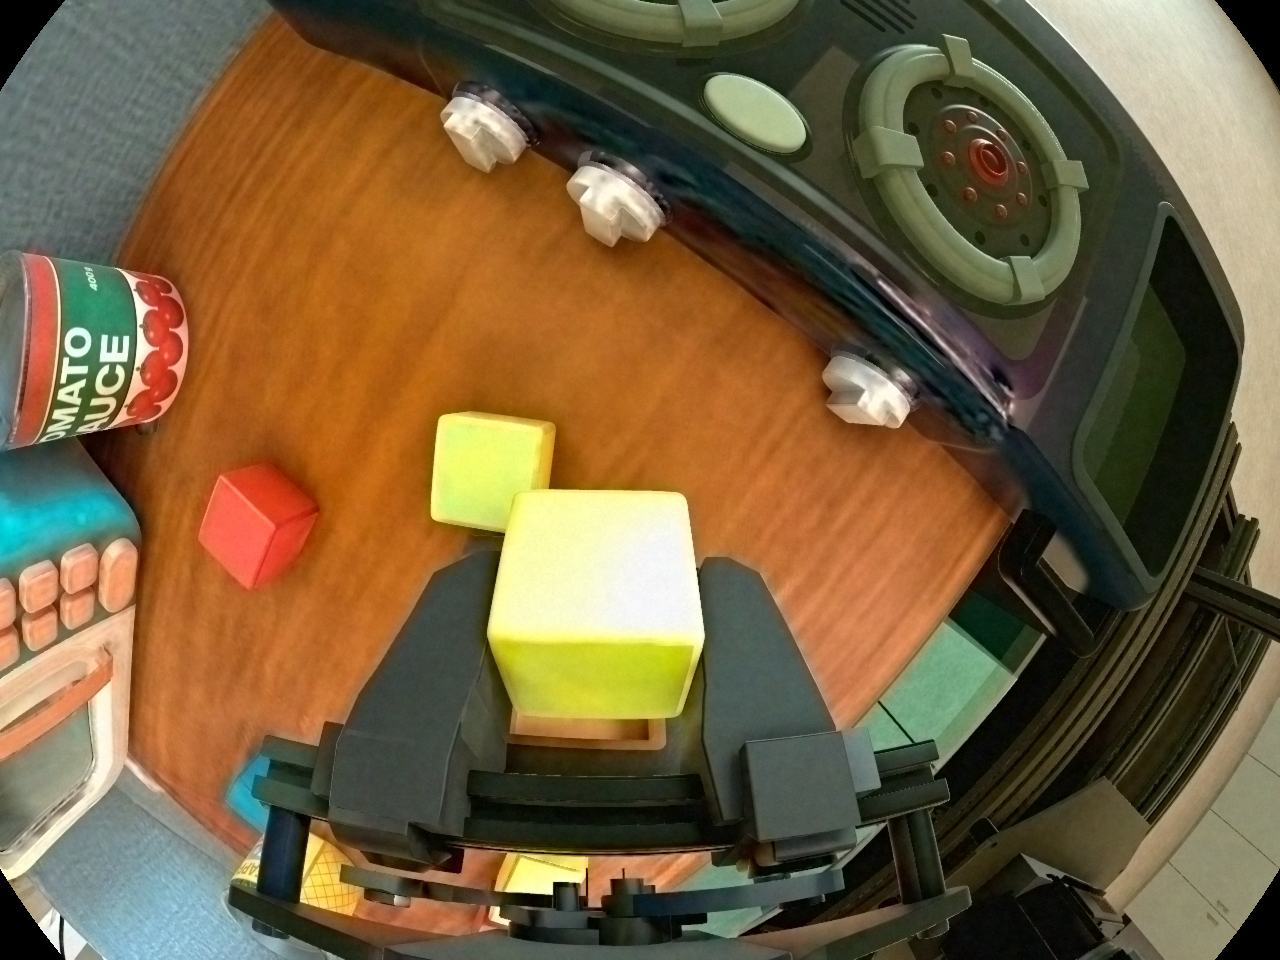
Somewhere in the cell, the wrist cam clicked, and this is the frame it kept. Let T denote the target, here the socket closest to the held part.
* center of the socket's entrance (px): (579,674)
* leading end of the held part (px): (599,651)
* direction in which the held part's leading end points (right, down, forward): [-0.04, 0.75, 0.67]
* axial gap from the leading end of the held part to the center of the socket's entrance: 18.1 mm
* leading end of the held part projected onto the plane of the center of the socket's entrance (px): (600,696)
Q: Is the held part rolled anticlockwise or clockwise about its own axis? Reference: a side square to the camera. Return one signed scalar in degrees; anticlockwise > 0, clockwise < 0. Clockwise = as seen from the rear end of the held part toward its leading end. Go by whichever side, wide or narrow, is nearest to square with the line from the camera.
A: -3
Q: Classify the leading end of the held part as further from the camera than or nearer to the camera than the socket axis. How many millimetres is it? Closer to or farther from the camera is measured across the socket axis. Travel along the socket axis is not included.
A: 6.2 mm nearer
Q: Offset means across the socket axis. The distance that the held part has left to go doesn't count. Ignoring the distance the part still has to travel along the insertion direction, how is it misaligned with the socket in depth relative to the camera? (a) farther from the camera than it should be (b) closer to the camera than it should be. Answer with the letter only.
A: b
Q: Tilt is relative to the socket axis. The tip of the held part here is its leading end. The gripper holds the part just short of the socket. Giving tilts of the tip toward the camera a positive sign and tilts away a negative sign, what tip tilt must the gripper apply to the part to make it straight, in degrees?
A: +5°
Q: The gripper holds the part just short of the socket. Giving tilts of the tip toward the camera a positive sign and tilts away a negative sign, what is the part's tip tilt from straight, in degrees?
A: -5°
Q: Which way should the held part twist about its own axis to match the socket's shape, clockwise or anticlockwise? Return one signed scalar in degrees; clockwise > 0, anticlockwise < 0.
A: +1
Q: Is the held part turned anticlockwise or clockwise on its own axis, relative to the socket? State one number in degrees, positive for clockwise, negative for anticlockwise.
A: -1
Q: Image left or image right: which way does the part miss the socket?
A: Image right
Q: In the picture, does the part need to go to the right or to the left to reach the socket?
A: It needs to go to the left.
